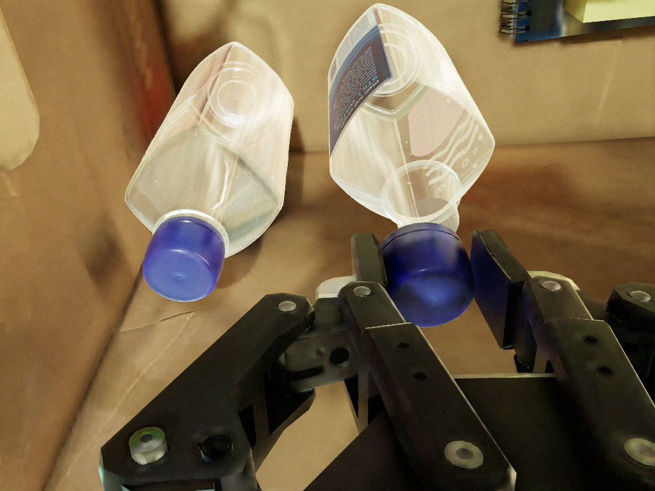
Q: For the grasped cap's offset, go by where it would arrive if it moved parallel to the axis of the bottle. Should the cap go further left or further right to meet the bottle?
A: right
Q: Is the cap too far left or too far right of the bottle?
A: left
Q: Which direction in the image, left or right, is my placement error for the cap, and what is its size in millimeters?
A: Left, 6.0 mm
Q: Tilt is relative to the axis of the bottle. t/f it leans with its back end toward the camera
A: false
